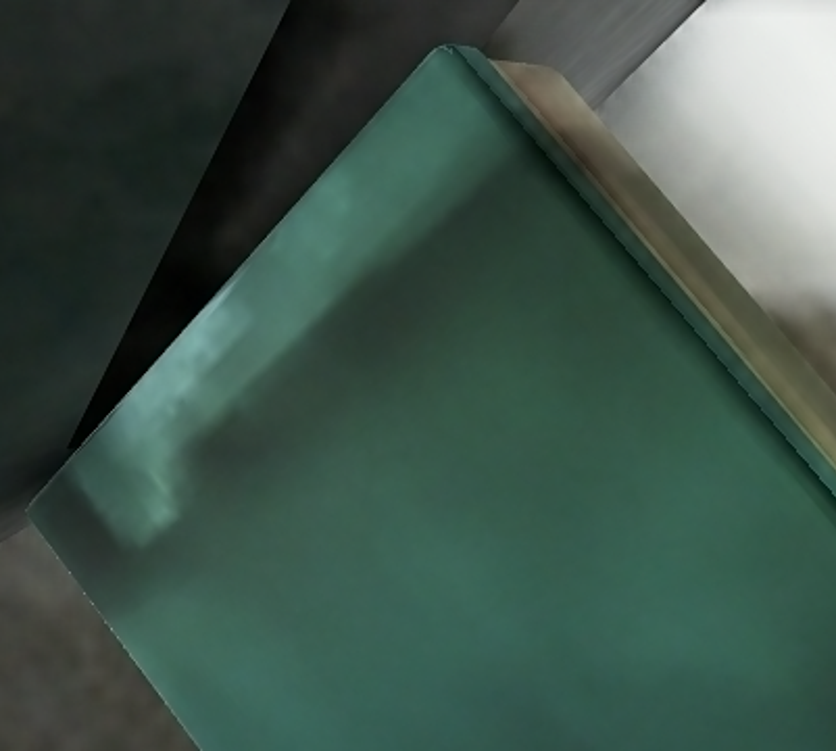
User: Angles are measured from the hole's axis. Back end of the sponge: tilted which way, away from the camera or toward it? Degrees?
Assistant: Away from the camera, 2°
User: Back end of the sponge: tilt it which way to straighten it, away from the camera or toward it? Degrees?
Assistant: Toward the camera, 2°
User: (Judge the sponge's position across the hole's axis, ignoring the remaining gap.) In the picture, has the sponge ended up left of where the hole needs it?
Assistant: Yes
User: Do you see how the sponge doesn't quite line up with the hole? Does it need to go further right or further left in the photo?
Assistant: It needs to go further right.
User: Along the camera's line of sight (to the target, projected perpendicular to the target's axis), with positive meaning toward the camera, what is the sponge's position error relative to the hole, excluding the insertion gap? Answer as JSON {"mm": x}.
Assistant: {"mm": -15}
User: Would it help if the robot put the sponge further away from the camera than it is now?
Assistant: No
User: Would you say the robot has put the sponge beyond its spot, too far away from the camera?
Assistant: Yes
